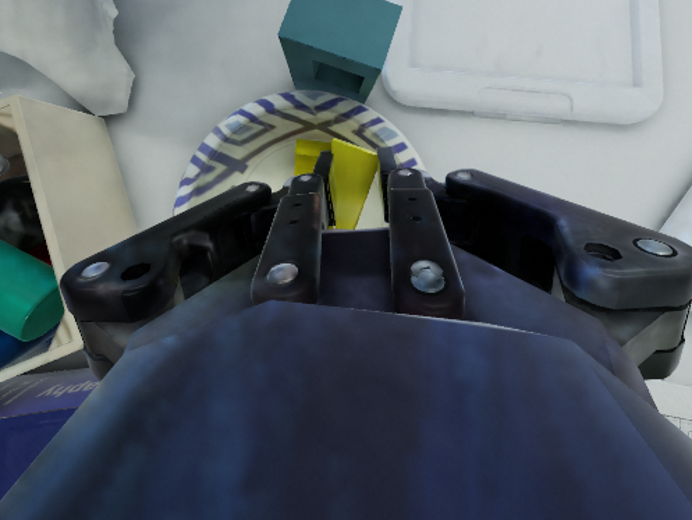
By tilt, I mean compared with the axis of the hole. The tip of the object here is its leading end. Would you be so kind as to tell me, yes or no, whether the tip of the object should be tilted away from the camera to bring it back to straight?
Yes
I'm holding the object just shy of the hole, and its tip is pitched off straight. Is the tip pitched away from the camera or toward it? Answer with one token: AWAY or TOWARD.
TOWARD
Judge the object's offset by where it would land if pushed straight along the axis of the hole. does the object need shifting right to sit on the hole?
no
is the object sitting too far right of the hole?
yes
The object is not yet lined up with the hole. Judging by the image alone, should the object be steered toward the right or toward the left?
Toward the left
